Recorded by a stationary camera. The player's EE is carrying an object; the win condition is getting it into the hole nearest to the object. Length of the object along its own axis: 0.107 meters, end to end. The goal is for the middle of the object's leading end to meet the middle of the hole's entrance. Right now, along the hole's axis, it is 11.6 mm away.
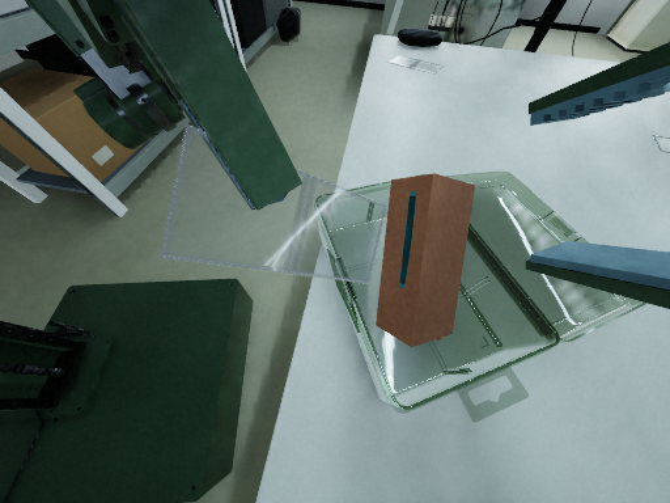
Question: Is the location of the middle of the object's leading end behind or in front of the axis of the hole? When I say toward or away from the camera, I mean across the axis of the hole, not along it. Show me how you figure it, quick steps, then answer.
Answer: Leading end at (377, 244), hole at (407, 241)
Gap along the axis ≈ 11.6 mm
Pushed straight in, it lands at (390, 245)
Its miss has a component of 17.1 px away from the viewer
Scale that way ≈ 1.23 px/mm
Offset = 17.1 / 1.23 = 13.9 mm
=> Behind

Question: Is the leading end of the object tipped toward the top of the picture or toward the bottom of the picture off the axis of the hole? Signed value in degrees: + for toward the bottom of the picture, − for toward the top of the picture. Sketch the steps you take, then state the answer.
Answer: Leading end at (377, 244)
50 mm back along its center line: (307, 226)
If it were straight, that would be at (305, 243)
The difference has a component of 17.2 px toward the top of the picture
At about 1.97 px/mm, that's 17.2 / 1.97 = 8.7 mm
Its back end leans asin(8.7 / 50) = 10° that way, so its leading end points toward the bottom of the picture
=> 10

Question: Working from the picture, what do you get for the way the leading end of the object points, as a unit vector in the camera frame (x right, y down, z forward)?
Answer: [0.81, 0.17, 0.56]
